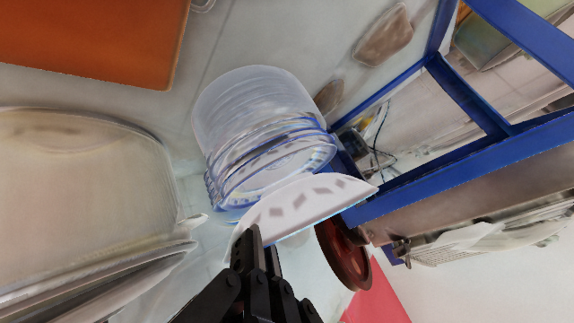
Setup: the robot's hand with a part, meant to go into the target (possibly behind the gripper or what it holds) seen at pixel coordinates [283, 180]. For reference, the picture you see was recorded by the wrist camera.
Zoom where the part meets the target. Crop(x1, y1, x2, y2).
crop(170, 0, 470, 300)
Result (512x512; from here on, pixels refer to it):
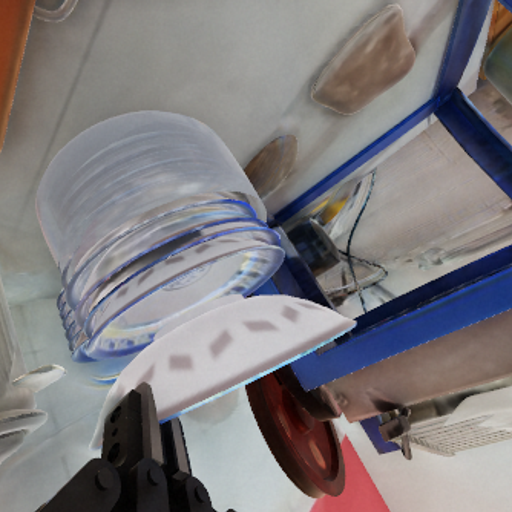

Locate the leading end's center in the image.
(199, 318)

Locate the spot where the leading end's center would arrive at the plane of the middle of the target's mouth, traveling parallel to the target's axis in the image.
(189, 299)

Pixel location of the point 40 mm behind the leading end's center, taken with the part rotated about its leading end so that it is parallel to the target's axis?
(224, 370)

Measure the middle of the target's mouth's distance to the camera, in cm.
24.5 cm

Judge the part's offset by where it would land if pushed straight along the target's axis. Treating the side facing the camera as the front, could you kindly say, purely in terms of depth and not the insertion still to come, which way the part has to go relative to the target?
Toward the back

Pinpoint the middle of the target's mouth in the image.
(193, 307)

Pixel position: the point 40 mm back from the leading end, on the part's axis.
(223, 370)

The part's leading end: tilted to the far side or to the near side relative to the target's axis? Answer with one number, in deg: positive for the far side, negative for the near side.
1

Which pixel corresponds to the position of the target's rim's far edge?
(200, 322)

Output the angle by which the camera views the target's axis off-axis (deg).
77°

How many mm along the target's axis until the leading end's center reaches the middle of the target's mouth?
16.0 mm

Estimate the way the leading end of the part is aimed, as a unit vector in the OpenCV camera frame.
[-0.42, -0.85, 0.32]
